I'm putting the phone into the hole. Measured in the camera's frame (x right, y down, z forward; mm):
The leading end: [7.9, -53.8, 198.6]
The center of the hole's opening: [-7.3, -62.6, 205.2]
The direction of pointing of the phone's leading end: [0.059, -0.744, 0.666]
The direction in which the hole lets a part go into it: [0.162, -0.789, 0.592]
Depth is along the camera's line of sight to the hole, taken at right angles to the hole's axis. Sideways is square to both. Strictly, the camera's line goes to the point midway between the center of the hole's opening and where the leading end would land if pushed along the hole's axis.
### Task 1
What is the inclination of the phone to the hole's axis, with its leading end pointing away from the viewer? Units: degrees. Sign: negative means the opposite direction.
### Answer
6
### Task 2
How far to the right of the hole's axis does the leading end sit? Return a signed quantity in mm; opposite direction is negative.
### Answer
16.5
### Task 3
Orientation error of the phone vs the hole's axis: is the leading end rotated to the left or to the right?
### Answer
Left
